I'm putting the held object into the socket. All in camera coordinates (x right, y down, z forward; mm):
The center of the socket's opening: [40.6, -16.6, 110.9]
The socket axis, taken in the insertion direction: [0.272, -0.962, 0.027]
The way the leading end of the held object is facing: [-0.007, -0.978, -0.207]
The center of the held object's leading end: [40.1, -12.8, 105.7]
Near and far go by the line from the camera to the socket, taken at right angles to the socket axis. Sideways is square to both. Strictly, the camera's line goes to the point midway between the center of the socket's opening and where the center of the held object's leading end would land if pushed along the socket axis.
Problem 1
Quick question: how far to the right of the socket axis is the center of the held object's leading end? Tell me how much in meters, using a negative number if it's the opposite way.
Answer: 0.0021
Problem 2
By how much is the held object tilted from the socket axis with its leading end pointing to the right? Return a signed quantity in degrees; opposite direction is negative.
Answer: -10.9
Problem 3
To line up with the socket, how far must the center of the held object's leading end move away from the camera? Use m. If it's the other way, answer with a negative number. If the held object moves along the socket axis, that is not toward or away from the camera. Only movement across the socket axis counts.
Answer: 0.0046
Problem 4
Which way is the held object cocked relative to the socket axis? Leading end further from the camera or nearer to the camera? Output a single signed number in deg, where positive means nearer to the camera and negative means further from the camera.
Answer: 18.1
